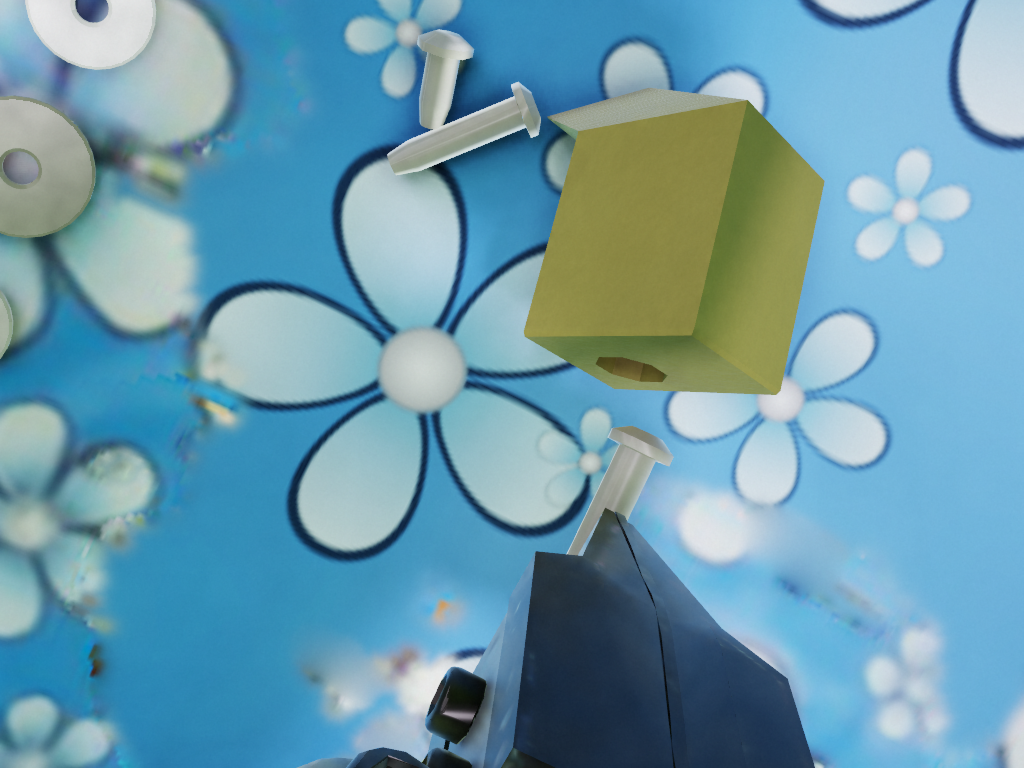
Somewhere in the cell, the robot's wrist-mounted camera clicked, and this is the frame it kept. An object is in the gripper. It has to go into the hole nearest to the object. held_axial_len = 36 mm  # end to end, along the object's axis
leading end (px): (646, 432)
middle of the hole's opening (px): (631, 369)
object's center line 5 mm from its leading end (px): (628, 471)
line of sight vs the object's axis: 88°
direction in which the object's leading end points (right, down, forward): [0.44, -0.90, 0.03]
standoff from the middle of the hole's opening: 0.0073 m
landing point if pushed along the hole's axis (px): (660, 374)
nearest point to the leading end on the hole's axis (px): (616, 427)

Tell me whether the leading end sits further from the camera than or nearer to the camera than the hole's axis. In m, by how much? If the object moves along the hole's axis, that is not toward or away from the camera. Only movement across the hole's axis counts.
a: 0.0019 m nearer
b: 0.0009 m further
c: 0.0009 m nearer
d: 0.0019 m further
c

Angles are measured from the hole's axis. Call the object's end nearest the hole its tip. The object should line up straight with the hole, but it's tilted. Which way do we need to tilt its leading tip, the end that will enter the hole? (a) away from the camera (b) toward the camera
a

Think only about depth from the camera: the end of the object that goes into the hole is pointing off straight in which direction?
Toward the camera

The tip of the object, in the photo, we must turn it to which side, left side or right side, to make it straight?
left
